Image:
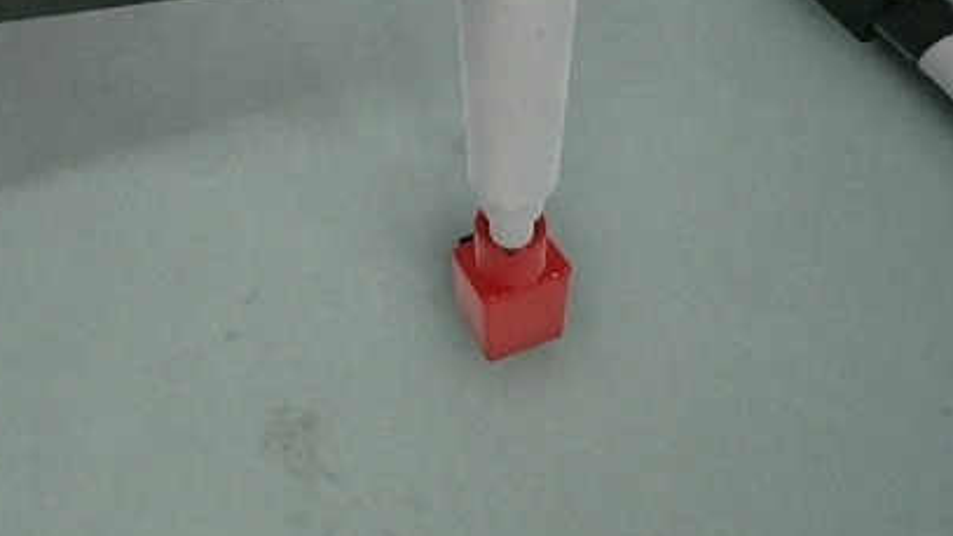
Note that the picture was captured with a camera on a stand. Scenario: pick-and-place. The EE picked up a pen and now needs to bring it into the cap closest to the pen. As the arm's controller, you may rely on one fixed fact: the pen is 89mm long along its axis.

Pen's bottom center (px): (510, 252)
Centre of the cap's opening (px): (509, 224)
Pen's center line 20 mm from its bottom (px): (512, 166)
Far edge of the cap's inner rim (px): (510, 201)
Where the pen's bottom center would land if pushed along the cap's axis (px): (510, 261)
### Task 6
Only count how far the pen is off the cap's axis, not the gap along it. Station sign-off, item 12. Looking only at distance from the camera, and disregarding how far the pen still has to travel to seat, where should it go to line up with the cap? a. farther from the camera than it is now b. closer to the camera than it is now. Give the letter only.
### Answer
a
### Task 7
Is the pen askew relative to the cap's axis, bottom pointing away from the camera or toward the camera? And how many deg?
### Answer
Away, 1 degree
